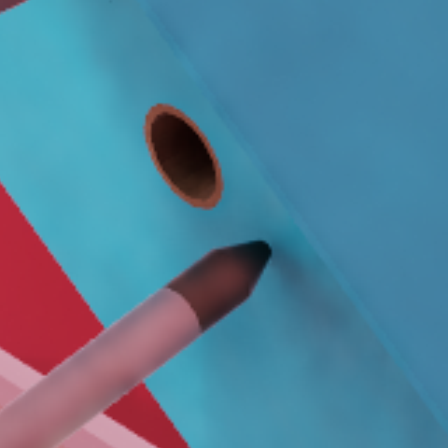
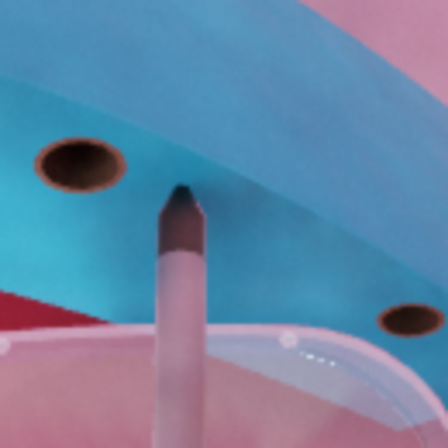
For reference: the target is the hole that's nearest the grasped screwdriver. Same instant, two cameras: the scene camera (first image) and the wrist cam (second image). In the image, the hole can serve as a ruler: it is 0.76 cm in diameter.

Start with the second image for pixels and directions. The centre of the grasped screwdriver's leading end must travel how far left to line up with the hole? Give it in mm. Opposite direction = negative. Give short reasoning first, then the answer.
Leading end at (181, 186), hole at (80, 166)
Gap along the axis ≈ 0.6 mm
Pushed straight in, it lands at (182, 182)
Its miss has a component of 102.8 px right
Scale that way ≈ 10.17 px/mm
Offset = 102.8 / 10.17 = 10.1 mm
Final answer: 10.1
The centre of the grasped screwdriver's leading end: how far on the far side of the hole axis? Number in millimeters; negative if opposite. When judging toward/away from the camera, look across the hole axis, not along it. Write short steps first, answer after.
The second image: leading end at (181, 186), hole at (80, 166)
The first image: leading end at (266, 246), hole at (183, 156)
Let g be the gap along the axis, d the offset away from the second image's camera, and s the offset to the right in the second image
s ≈ 10.1 mm
In the second image it looks 1.4 mm out along the axis: 0.75 g + 0.66 d - 0.05 s = 1.4
In the first image it looks 9.2 mm across the axis (down is positive): 0.64 d + 0.77 s = 9.2
Solving: g = 0.6 mm, d = 2.2 mm
Final answer: 2.2
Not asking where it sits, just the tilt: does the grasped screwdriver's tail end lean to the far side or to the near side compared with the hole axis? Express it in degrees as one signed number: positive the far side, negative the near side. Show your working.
If it were straight, the grasped screwdriver would be seen about 50° from end-on
It's seen about 57° from end-on
Its tail end leans 57 - 50 = 7° to the far side, so its leading end points to the near side
Final answer: 7
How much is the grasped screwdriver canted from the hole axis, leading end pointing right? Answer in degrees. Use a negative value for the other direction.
-1
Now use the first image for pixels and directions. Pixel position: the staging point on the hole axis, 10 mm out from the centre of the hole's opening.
(86, 215)
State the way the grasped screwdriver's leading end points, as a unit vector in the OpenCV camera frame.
[0.72, -0.55, 0.43]
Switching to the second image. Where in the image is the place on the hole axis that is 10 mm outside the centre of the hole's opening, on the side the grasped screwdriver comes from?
(73, 242)
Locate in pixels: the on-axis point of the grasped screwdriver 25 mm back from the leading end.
(179, 408)
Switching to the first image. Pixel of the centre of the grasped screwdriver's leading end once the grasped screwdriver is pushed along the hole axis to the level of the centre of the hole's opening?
(272, 242)
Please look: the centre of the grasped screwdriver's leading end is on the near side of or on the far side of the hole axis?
Near side
